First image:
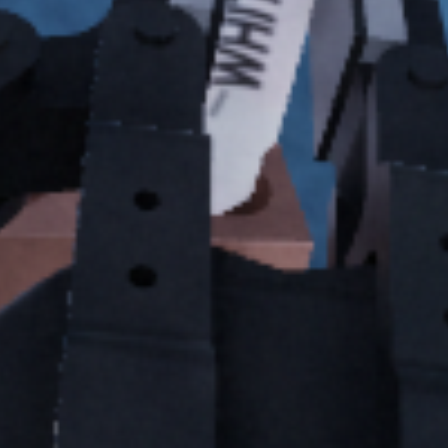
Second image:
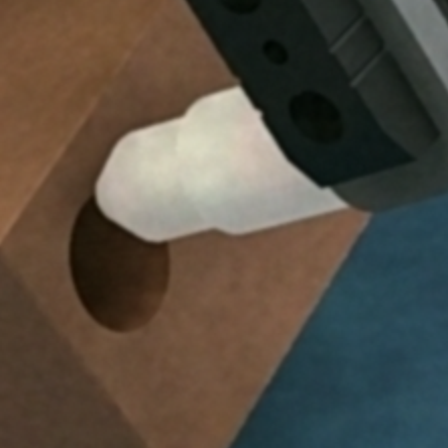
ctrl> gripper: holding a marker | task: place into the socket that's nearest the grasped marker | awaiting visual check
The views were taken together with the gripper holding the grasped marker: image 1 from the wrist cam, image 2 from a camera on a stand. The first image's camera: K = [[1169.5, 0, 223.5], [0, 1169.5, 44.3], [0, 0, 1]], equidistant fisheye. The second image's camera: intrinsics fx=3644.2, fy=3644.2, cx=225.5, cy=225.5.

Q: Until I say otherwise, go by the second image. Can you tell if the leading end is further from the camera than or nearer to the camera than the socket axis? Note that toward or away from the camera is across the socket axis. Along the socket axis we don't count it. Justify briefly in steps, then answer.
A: The second image: leading end at (115, 195), socket at (120, 259)
The first image: leading end at (212, 202), socket at (226, 185)
Let g be the gap along the axis, d the offset away from the second image's camera, and s the offset downward in the second image
s ≈ -7.5 mm
In the second image it looks 0.1 mm out along the axis: 0.72 g + 0.69 d + 0.01 s = 0.1
In the first image it looks -1.8 mm across the axis (right is positive): -0.93 d + 0.36 s = -1.8
Solving: g = 1.2 mm, d = -1.0 mm
Final answer: Nearer
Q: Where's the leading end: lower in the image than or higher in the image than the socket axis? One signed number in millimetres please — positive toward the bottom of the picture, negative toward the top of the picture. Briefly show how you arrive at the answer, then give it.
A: Leading end at (115, 195), socket at (120, 259)
Gap along the axis ≈ 1.2 mm
Pushed straight in, it lands at (108, 196)
Its miss has a component of 64.1 px toward the top of the picture
Scale that way ≈ 8.55 px/mm
Offset = 64.1 / 8.55 = 7.5 mm
Final answer: -7.5
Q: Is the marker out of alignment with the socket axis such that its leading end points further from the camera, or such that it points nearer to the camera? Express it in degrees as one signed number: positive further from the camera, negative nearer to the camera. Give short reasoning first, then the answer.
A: Leading end at (115, 195)
20 mm back along its center line: (233, 162)
If it were straight, that would be at (242, 181)
The difference has a component of 5.8 px nearer to the camera
At about 5.9 px/mm, that's 5.8 / 5.9 = 1.0 mm
Its back end leans asin(1.0 / 20) = 3° that way, so its leading end points further from the camera
Final answer: 3
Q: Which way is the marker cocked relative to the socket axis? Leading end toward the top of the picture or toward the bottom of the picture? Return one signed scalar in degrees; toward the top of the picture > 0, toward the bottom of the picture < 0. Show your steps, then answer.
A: Leading end at (115, 195)
20 mm back along its center line: (233, 162)
If it were straight, that would be at (242, 181)
The difference has a component of 20.4 px toward the top of the picture
At about 8.86 px/mm, that's 20.4 / 8.86 = 2.3 mm
Its back end leans asin(2.3 / 20) = 7° that way, so its leading end points toward the bottom of the picture
Final answer: -7
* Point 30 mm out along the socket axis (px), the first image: (259, 48)
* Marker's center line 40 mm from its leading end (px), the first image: (254, 26)
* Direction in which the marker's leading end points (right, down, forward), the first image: [-0.17, 0.77, 0.61]
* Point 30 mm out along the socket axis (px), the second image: (313, 241)
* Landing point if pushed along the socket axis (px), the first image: (210, 207)
